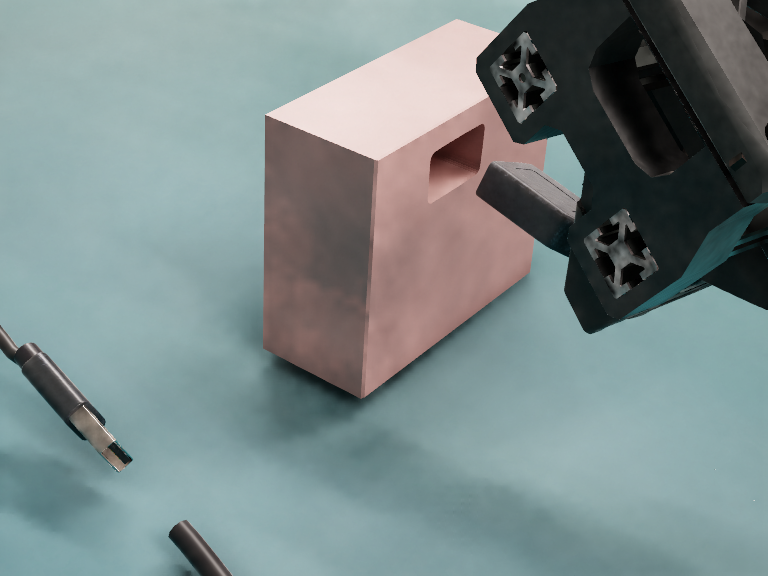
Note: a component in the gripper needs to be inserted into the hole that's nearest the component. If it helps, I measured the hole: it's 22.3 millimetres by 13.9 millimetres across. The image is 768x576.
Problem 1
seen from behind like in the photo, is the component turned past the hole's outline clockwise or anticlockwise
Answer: clockwise

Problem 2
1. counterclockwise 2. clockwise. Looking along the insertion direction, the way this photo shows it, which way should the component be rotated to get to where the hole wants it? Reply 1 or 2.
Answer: 1

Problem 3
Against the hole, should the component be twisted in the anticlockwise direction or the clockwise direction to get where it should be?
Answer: anticlockwise

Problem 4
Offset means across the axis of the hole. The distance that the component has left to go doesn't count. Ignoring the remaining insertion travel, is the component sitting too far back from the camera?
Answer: No.

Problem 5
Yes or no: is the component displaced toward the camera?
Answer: Yes

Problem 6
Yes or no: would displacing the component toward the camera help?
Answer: No

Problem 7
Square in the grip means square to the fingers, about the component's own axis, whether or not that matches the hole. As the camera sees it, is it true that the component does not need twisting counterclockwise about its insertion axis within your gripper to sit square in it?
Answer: No

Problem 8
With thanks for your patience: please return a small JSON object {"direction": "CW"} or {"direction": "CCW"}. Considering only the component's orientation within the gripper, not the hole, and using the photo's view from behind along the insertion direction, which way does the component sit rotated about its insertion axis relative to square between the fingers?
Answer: {"direction": "CW"}

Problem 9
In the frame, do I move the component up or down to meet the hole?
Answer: down

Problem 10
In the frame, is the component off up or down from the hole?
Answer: up

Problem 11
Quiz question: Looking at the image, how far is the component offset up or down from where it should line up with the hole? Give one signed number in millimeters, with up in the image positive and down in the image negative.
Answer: +0.7 mm

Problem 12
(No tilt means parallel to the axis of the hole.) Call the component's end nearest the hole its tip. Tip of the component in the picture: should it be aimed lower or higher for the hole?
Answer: lower

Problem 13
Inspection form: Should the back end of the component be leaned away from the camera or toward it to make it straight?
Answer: The back end should be leaned 4° away from the camera.

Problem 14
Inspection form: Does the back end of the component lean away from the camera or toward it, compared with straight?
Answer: The back end leans 4° toward the camera.
